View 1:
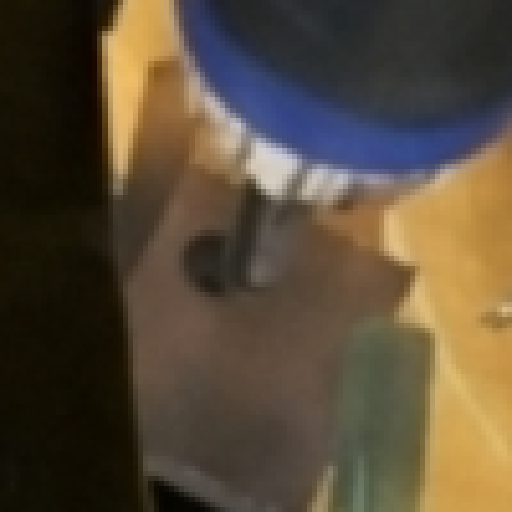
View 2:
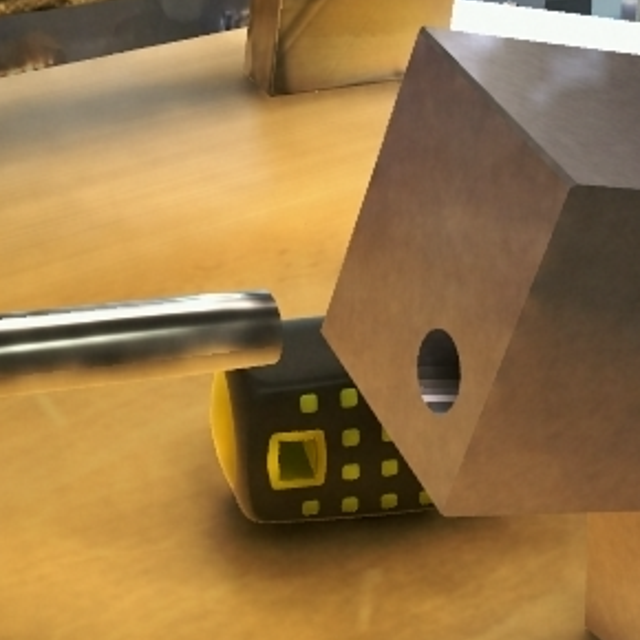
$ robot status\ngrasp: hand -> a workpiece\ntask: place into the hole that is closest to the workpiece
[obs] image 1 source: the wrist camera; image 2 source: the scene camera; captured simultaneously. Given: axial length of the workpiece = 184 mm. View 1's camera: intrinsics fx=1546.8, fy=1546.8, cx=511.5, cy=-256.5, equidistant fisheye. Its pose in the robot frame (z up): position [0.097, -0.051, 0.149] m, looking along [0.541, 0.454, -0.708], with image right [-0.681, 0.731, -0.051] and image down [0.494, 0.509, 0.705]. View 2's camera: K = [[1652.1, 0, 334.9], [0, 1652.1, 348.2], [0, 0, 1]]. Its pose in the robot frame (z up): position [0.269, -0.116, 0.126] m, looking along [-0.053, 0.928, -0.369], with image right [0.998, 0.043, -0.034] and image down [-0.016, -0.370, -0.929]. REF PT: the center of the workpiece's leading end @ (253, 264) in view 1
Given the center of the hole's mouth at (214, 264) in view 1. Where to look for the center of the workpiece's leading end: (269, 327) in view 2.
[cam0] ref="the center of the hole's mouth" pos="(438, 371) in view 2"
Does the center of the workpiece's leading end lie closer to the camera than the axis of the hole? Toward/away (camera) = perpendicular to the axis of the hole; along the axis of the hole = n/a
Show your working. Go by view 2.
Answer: Leading end at (269, 327), hole at (438, 371)
Gap along the axis ≈ 18.7 mm
Pushed straight in, it lands at (423, 331)
Its miss has a component of 15.8 px farther from the camera
Scale that way ≈ 4.75 px/mm
Offset = 15.8 / 4.75 = 3.3 mm
Answer: No

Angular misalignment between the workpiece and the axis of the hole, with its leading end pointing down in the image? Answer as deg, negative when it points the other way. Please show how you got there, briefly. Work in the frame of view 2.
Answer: Leading end at (269, 327)
20 mm back along its center line: (81, 343)
If it were straight, that would be at (85, 321)
The difference has a component of 22.1 px down in the image
At about 10.12 px/mm, that's 22.1 / 10.12 = 2.2 mm
Its back end leans asin(2.2 / 20) = 6° that way, so its leading end points up in the image
Answer: -6

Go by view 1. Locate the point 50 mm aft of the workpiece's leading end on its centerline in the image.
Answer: (322, 110)

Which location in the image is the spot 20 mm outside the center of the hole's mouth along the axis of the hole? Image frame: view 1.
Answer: (224, 233)

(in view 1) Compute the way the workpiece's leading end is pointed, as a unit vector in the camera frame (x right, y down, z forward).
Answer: [-0.28, 0.60, 0.75]

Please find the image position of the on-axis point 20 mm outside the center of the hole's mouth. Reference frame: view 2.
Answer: (270, 367)

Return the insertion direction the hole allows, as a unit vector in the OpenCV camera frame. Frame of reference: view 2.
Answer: [0.89, 0.02, 0.46]

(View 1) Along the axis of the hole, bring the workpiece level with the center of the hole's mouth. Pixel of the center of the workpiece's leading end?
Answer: (242, 290)
